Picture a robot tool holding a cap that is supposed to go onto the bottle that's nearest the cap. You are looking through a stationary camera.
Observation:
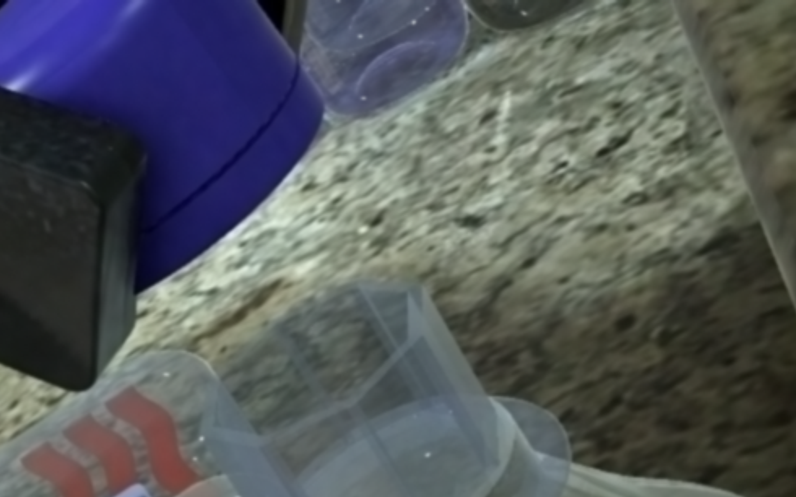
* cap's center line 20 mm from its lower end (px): [40, 14]
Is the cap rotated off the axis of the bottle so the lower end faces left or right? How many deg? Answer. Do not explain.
right, 5 degrees
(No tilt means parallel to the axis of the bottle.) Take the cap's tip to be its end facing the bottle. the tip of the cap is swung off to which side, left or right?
right
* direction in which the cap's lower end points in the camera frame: [0.60, 0.70, 0.39]
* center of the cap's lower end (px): [186, 200]
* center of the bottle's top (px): [309, 359]
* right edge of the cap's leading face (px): [322, 93]
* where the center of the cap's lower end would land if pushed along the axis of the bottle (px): [292, 366]
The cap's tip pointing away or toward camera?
toward
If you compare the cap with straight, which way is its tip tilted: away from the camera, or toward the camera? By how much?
Toward the camera, 3 degrees
